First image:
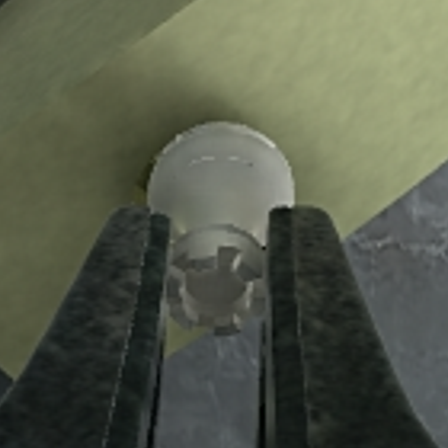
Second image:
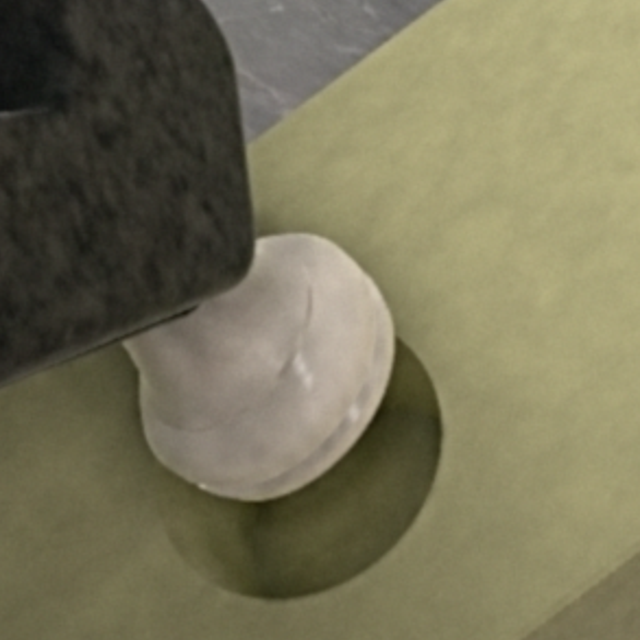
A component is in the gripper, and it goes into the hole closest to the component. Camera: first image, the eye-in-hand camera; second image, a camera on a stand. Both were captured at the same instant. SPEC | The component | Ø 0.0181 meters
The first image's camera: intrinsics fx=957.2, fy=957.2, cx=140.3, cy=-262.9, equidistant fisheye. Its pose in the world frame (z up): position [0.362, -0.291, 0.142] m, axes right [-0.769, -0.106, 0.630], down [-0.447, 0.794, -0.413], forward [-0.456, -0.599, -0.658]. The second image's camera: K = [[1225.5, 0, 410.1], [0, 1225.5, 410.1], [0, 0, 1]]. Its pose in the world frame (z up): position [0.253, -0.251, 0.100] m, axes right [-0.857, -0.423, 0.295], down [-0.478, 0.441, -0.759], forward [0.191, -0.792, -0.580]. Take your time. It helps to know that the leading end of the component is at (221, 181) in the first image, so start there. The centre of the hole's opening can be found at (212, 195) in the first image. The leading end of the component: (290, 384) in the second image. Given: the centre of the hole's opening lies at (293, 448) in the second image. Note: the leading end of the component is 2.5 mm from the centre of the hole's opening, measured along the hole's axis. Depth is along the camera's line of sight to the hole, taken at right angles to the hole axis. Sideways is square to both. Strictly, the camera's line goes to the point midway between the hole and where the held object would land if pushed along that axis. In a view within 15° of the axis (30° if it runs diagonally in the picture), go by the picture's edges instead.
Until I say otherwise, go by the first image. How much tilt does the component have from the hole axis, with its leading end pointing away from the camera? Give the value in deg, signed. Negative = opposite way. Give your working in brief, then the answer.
Leading end at (221, 181)
20 mm back along its center line: (217, 259)
If it were straight, that would be at (266, 269)
The difference has a component of 25.2 px towards the camera
At about 6.74 px/mm, that's 25.2 / 6.74 = 3.7 mm
Its rear end leans asin(3.7 / 20) = 11° that way, so its leading end points away from the camera
Answer: 11
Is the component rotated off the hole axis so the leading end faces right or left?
right
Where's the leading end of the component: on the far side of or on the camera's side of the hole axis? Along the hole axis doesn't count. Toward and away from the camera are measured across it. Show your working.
The first image: leading end at (221, 181), hole at (212, 195)
The second image: leading end at (290, 384), hole at (293, 448)
Let g be the gap along the axis, d the offset away from the first image's camera, and s the offset to the right in the first image
s ≈ 1.8 mm
In the first image it looks -1.2 mm out along the axis: 0.57 g + 0.82 d - 0.01 s = -1.2
In the second image it looks 3.3 mm out along the axis: 0.53 g - 0.79 d - 0.32 s = 3.3
Solving: g = 2.5 mm, d = -3.2 mm
Answer: camera's side
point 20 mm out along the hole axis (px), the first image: (254, 282)
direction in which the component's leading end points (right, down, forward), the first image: [0.10, 0.01, 1.00]
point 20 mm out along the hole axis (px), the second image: (154, 310)
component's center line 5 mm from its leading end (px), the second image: (243, 349)
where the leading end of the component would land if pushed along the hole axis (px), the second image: (303, 399)
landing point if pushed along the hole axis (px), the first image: (216, 172)
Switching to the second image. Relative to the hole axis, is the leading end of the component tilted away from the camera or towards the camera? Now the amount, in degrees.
towards, 15°
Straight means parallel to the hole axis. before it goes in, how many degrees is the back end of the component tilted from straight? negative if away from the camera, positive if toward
-15°
